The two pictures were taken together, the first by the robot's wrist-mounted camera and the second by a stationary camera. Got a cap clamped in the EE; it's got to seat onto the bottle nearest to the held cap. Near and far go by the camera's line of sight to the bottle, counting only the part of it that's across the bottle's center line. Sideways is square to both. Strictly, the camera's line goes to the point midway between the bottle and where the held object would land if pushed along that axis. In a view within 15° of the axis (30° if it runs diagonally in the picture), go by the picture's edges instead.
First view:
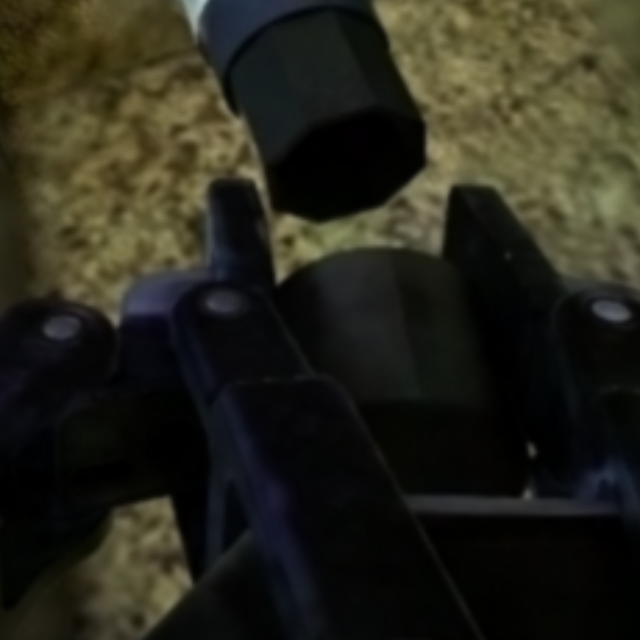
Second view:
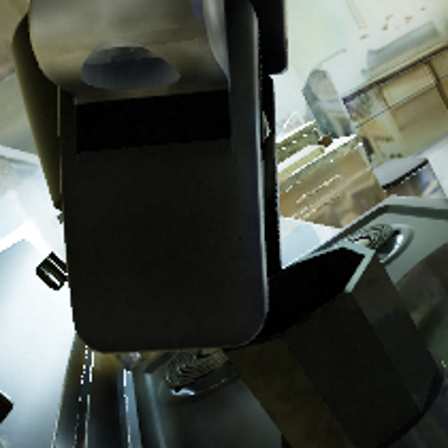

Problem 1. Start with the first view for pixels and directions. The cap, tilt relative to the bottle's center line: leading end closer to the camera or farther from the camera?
farther
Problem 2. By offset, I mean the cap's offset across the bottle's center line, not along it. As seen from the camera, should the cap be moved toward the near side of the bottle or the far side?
near
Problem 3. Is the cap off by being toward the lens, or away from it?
Away from the lens, 5 mm.
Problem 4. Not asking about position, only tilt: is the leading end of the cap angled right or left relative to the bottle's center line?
right
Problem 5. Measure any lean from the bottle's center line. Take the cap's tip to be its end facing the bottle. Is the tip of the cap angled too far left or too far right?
Too far right
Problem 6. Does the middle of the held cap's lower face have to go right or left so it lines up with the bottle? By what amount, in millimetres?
right, 6 mm
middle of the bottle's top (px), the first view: (346, 167)
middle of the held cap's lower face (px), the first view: (370, 329)
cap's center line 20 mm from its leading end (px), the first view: (392, 448)
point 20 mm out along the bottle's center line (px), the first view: (391, 274)
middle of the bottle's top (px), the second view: (290, 292)
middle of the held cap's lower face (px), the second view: (162, 172)
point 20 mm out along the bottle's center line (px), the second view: (217, 171)
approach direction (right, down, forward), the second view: [0.47, 0.82, 0.33]
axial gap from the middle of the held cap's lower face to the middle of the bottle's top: 24 mm
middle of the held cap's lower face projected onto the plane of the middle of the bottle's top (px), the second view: (248, 308)
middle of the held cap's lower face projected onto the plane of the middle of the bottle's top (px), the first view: (320, 200)
